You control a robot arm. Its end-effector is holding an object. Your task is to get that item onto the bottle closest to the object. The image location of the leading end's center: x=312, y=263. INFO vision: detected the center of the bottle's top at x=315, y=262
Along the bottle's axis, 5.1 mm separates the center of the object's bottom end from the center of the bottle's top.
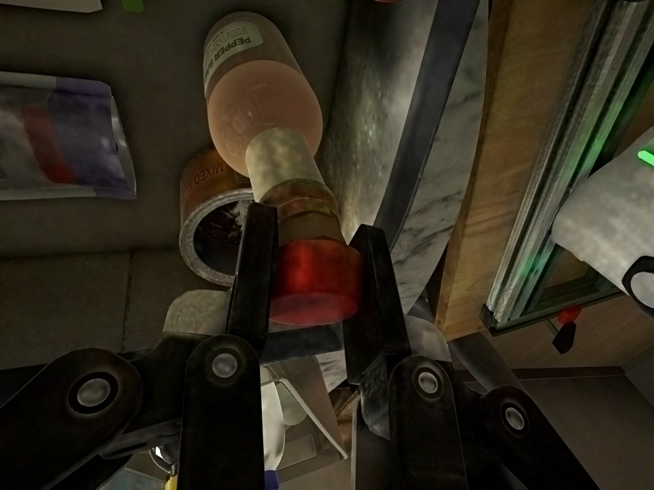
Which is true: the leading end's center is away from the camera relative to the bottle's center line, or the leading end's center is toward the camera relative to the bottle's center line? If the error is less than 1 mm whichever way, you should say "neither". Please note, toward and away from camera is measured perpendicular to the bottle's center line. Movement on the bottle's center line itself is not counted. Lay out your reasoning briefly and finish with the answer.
Leading end at x=312, y=263, bottle at x=315, y=262
Gap along the axis ≈ 5.1 mm
Pushed straight on, it lands at x=308, y=249
Its miss has a component of 14.6 px toward the camera
Scale that way ≈ 2.4 px/mm
Offset = 14.6 / 2.4 = 6.1 mm
So: Toward
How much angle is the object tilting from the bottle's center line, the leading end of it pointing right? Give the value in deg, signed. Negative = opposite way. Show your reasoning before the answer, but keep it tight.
Leading end at x=312, y=263
10 mm back along its center line: x=313, y=298
If it were straight, that would be at x=322, y=292
The difference has a component of 11.0 px left
At about 4.05 px/mm, that's 11.0 / 4.05 = 2.7 mm
Its back end leans asin(2.7 / 10) = 16° that way, so its leading end points right
So: 16
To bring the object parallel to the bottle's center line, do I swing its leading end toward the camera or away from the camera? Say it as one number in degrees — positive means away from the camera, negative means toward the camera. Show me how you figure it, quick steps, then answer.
Leading end at x=312, y=263
10 mm back along its center line: x=313, y=298
If it were straight, that would be at x=322, y=292
The difference has a component of 4.5 px away from the camera
At about 2.4 px/mm, that's 4.5 / 2.4 = 1.9 mm
Its back end leans asin(1.9 / 10) = 11° that way, so its leading end points toward the camera
So: 11
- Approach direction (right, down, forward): [-0.26, -0.68, 0.68]
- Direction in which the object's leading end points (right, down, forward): [-0.03, -0.85, 0.52]
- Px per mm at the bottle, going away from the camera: 2.3
